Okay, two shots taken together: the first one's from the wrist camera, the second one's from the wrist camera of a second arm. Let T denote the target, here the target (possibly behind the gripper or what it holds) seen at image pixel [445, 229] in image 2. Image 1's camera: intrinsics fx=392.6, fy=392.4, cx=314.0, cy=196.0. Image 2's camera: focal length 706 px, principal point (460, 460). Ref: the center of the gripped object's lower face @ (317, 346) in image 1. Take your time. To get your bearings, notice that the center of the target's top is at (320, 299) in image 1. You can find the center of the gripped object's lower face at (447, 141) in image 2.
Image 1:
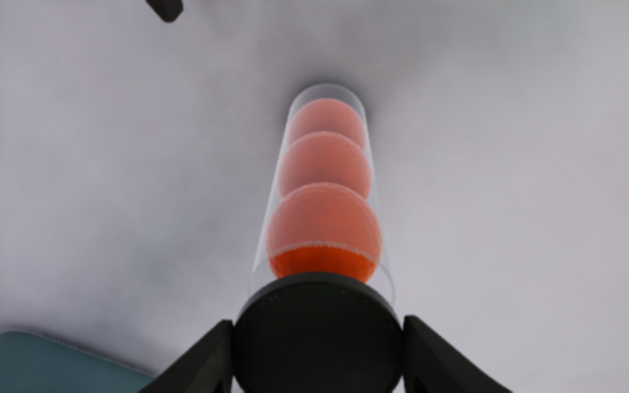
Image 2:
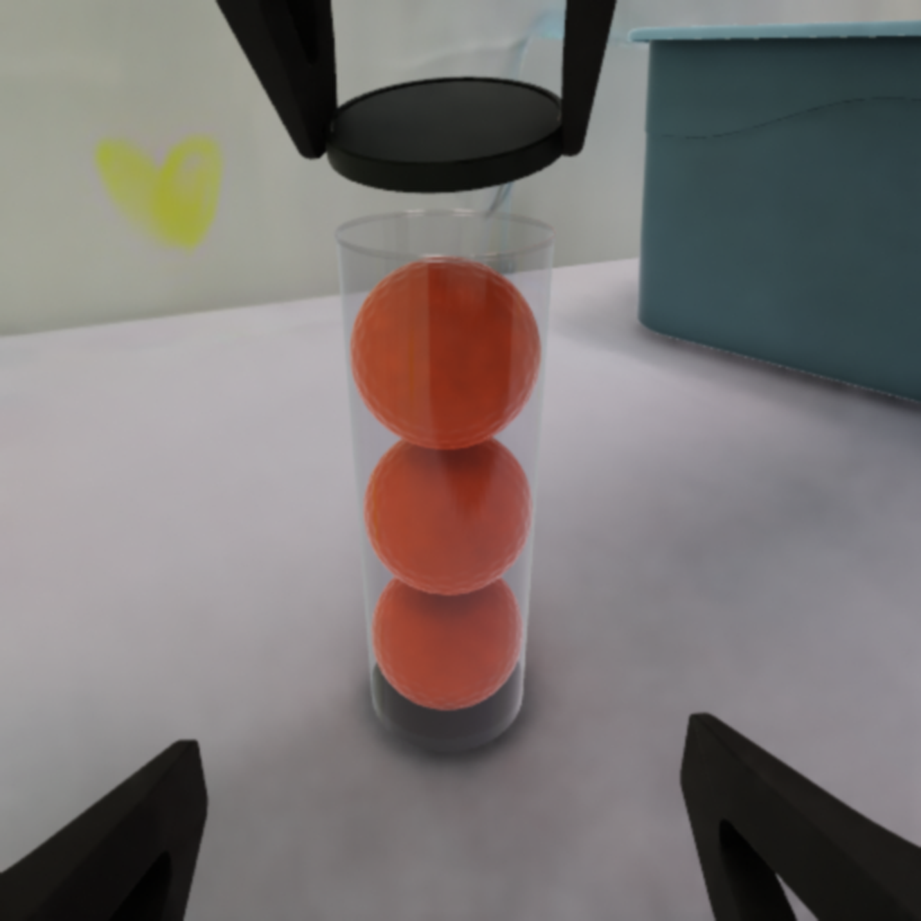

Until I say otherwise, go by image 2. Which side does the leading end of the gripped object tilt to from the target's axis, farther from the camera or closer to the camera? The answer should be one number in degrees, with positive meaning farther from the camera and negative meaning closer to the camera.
15

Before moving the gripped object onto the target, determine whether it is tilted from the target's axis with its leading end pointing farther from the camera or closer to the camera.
farther

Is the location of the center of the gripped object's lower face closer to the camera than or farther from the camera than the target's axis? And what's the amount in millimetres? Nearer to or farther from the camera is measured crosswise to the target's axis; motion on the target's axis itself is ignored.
0.5 mm closer
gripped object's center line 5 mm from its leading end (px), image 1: (317, 359)
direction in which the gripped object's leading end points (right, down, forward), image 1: [0.02, -0.34, 0.94]
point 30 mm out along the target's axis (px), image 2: (445, 64)
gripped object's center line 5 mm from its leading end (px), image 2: (445, 115)
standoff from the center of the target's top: 16.7 mm
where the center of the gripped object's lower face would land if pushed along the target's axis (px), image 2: (447, 229)
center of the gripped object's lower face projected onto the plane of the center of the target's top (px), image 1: (319, 298)
